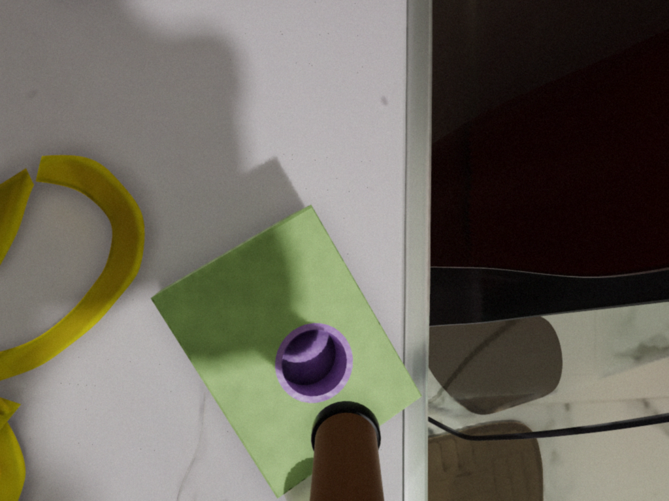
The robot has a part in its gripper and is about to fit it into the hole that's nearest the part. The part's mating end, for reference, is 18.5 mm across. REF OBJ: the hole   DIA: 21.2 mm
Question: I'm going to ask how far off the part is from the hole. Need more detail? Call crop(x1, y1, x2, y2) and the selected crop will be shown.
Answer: crop(220, 251, 470, 501)
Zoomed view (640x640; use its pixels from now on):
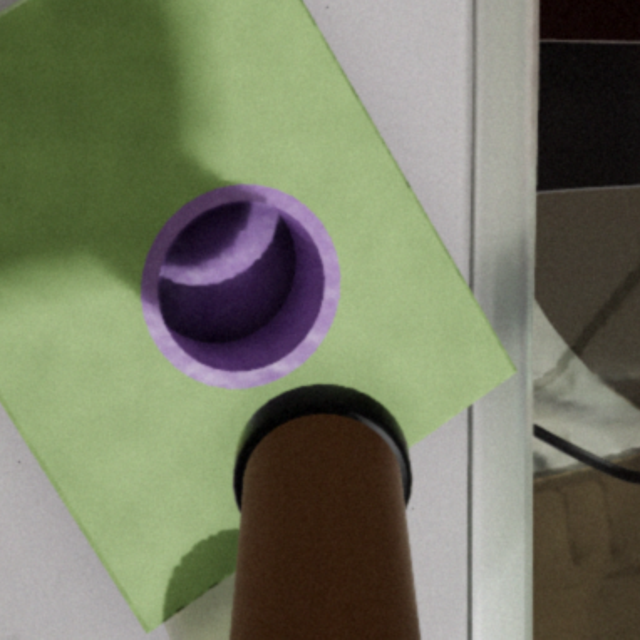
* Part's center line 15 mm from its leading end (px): [325, 547]
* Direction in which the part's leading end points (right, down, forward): [0.00, -0.23, 0.97]
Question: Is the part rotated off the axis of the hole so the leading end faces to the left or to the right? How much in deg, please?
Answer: 13.3° right
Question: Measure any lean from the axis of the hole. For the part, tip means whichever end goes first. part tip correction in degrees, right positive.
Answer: -13.3
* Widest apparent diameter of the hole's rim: 173 px
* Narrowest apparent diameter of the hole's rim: 163 px
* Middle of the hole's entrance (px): [242, 286]
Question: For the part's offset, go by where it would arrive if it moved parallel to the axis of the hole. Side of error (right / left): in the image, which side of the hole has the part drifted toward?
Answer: Right
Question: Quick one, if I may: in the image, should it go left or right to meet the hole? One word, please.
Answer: left
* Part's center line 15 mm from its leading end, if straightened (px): [362, 510]
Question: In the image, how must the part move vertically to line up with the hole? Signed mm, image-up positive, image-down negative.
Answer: +13.4 mm
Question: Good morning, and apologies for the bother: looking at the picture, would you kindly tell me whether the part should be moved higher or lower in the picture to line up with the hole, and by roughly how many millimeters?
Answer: Higher, by 13.4 mm
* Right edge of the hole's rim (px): [325, 282]
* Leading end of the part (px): [321, 460]
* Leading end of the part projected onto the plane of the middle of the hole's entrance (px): [266, 391]
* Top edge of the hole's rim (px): [242, 200]
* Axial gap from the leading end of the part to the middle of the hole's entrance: 0.0268 m
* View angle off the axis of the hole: 16.3°
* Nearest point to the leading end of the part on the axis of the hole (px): [294, 336]
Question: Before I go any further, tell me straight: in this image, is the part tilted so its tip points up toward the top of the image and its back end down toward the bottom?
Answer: Yes
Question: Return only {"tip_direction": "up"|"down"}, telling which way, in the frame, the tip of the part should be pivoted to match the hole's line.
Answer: {"tip_direction": "down"}
